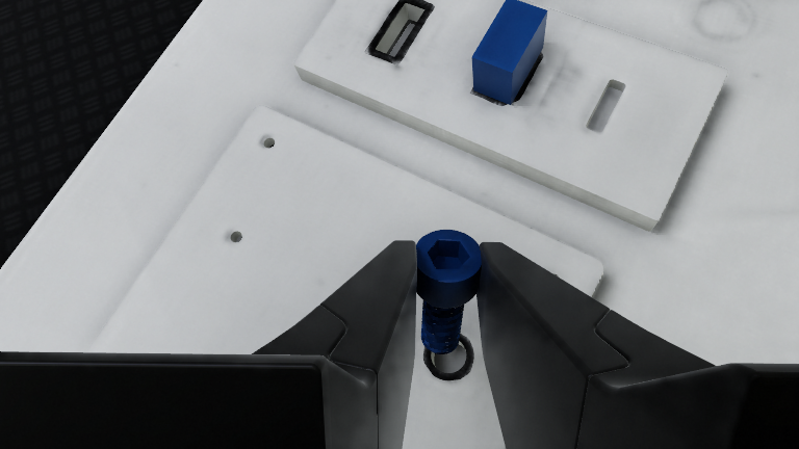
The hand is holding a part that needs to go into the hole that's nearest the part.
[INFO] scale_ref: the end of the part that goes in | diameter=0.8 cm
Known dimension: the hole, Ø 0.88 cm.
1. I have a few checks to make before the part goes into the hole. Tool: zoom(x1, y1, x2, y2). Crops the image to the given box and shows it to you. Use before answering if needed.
zoom(350, 280, 510, 440)
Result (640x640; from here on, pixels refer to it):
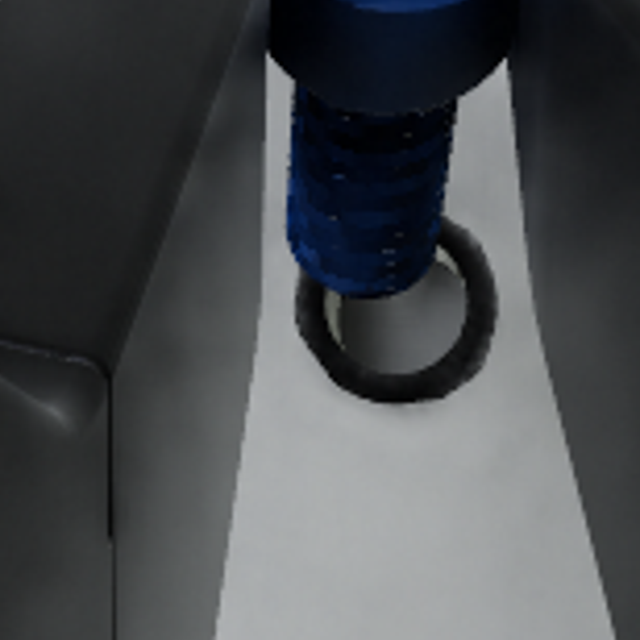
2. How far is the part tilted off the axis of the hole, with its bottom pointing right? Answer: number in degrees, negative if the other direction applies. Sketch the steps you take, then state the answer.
Bottom at (361,236)
10 mm back along its center line: (371,128)
If it were straight, that would be at (344,203)
The difference has a component of 28.0 px right
At about 20.12 px/mm, that's 28.0 / 20.12 = 1.4 mm
Its tail end leans asin(1.4 / 10) = 8° that way, so its bottom points left
=> -8
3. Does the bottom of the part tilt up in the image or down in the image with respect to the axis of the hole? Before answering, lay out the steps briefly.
Bottom at (361,236)
10 mm back along its center line: (371,128)
If it were straight, that would be at (344,203)
The difference has a component of 77.3 px up in the image
At about 20.04 px/mm, that's 77.3 / 20.04 = 3.9 mm
Its tail end leans asin(3.9 / 10) = 23° that way, so its bottom points down in the image
=> down
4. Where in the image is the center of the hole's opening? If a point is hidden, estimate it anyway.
(395,301)
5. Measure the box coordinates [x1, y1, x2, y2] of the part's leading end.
[284, 172, 437, 303]
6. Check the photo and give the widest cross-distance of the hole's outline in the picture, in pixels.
144 px
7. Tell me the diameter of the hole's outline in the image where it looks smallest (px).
141 px
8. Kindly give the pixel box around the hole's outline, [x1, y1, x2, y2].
[324, 229, 467, 373]
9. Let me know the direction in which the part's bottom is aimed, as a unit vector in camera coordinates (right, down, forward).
[0.00, 0.68, 0.73]
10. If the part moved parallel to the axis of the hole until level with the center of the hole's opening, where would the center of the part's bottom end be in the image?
(392,297)
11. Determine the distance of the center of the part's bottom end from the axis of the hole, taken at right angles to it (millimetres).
0.3 mm
